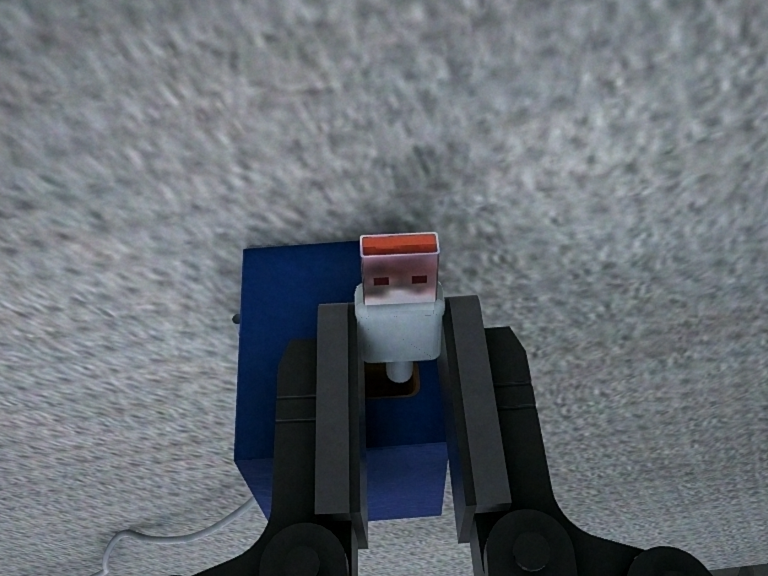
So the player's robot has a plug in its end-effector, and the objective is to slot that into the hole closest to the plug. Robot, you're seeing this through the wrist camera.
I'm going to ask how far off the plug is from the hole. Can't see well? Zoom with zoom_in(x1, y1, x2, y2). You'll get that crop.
zoom_in(250, 230, 510, 490)
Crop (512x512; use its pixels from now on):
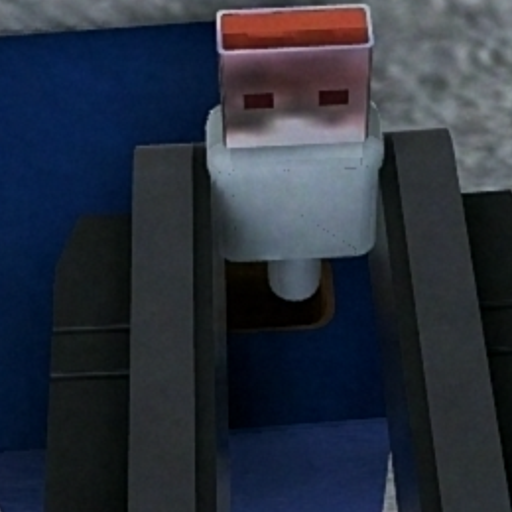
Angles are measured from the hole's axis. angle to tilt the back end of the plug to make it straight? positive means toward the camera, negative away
+5.1°
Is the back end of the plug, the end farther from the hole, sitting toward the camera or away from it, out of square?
Away from it
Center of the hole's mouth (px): (245, 293)
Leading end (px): (294, 280)
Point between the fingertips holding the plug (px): (297, 253)
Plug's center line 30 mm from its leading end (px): (294, 84)
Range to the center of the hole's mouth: 14.5 cm
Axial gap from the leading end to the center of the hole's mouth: 2.7 mm
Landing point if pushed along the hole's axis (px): (294, 292)
